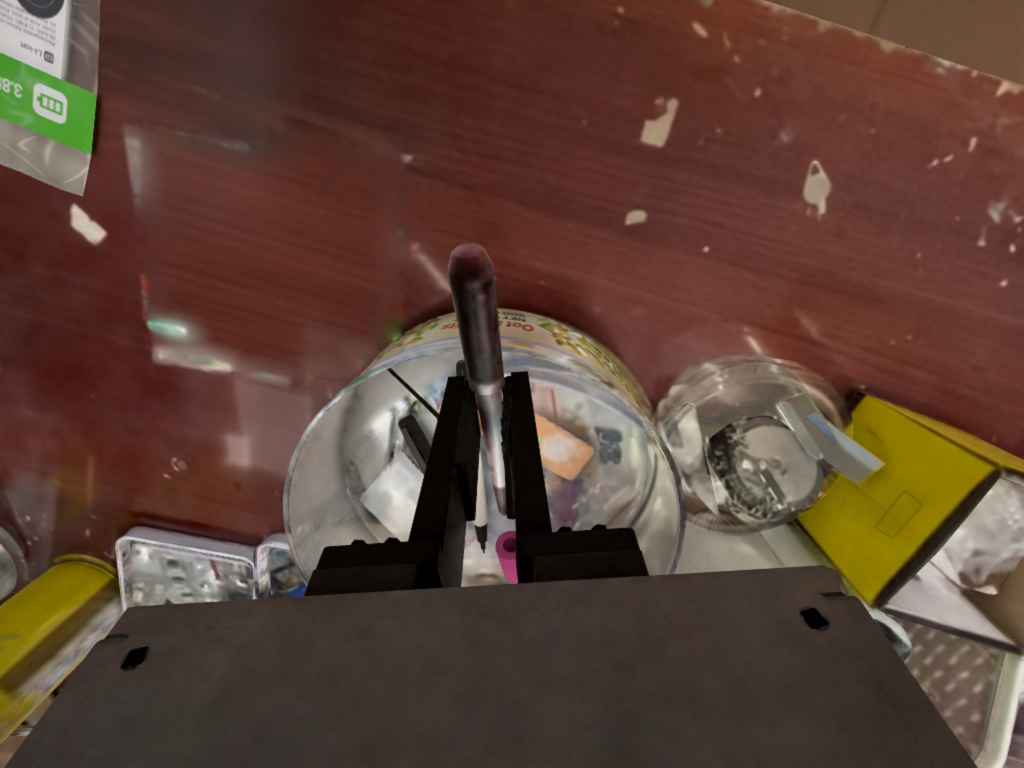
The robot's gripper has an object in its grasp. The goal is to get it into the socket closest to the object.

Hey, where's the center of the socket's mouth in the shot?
(510, 544)

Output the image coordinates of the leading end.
(505, 510)

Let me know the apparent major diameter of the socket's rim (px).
15 px

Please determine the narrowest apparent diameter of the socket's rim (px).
14 px

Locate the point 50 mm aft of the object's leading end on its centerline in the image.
(496, 448)

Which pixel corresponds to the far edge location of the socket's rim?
(508, 537)

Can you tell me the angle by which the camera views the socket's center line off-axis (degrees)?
26°

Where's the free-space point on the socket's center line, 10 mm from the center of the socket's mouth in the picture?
(508, 536)

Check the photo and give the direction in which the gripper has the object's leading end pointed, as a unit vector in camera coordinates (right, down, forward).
[0.07, 0.71, 0.70]

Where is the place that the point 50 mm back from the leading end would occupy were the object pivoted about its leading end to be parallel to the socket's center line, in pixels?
(490, 450)

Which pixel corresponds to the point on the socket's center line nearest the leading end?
(502, 513)

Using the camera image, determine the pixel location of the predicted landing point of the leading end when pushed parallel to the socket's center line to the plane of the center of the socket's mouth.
(513, 541)

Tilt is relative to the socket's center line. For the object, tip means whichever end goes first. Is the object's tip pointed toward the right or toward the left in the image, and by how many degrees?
Toward the left, 3°

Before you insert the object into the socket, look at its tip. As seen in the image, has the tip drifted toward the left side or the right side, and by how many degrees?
The left side, 3 degrees

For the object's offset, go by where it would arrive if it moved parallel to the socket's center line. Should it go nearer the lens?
Yes

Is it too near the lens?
No
